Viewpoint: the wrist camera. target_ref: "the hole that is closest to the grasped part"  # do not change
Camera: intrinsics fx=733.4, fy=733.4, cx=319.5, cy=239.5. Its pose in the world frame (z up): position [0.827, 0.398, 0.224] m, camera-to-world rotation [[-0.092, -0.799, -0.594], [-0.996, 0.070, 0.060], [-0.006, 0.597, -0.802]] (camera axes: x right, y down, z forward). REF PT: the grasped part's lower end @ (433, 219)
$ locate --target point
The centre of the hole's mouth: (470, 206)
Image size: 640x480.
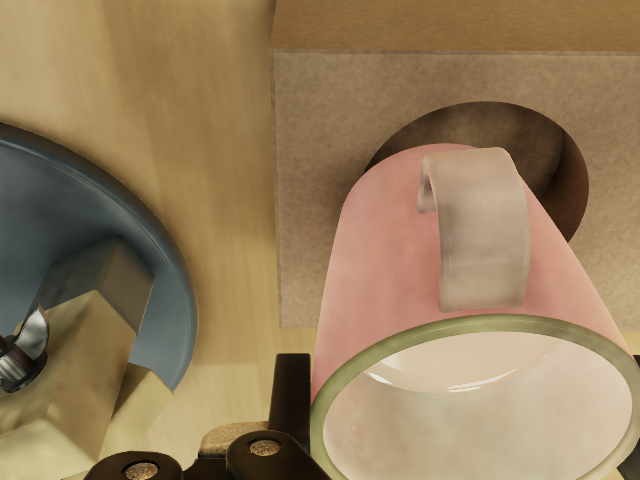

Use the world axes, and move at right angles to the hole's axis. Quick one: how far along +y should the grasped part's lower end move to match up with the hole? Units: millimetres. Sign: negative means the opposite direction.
-9.8
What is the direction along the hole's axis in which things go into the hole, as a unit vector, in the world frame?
[0.00, 0.00, -1.00]
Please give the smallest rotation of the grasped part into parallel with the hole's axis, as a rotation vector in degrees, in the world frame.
[0, 4, 0]
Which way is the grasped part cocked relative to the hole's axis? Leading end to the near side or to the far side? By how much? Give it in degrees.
4° to the near side
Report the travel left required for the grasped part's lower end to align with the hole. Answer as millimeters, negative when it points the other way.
-10.0
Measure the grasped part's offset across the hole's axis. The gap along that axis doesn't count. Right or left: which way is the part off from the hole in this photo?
It's off to the left.
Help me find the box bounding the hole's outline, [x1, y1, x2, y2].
[355, 101, 588, 294]
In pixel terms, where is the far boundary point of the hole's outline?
(489, 290)
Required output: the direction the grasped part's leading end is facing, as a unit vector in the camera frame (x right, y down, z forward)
[-0.01, -0.66, 0.75]
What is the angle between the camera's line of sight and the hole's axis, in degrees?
36
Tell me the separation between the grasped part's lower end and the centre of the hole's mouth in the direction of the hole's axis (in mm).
1.9
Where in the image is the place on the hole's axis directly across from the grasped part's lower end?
(471, 210)
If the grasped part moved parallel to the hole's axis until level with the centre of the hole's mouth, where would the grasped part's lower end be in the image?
(433, 215)
